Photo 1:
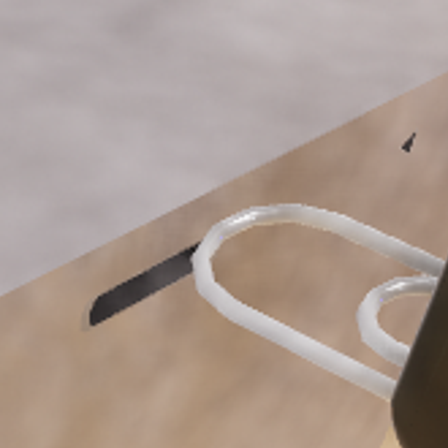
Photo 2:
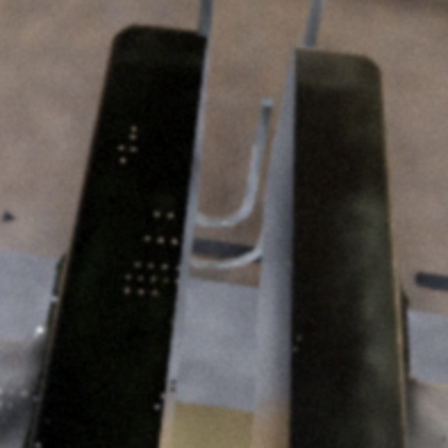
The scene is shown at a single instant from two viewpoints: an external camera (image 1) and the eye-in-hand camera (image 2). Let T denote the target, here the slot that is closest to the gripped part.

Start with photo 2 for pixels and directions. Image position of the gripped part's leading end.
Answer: (218, 267)
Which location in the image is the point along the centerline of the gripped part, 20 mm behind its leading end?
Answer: (231, 174)
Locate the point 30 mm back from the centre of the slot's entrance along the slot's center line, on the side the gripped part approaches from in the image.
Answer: (269, 87)
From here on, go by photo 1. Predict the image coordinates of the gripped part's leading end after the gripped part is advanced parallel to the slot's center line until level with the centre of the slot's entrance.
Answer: (186, 216)
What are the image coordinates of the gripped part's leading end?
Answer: (210, 229)
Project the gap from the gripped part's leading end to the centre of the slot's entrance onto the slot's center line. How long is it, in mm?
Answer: 2 mm
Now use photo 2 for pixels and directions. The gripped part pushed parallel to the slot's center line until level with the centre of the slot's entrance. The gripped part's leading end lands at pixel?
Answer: (217, 274)
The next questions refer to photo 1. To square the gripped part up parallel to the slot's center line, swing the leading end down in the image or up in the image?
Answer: Up
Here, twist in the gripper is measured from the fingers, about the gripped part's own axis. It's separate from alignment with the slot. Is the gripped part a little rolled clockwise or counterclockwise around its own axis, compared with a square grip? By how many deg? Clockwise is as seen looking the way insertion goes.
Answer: 8 degrees counterclockwise
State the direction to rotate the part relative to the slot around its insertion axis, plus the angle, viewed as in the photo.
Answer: clockwise, 12°
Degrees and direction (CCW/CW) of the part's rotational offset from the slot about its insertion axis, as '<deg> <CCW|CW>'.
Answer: 12 CCW
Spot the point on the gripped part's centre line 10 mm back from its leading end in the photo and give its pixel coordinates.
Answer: (356, 299)
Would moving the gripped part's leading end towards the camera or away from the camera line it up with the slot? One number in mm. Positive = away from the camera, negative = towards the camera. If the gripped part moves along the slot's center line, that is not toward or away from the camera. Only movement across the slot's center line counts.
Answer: 0
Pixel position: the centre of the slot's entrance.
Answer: (153, 280)
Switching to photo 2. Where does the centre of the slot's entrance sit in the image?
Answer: (237, 252)
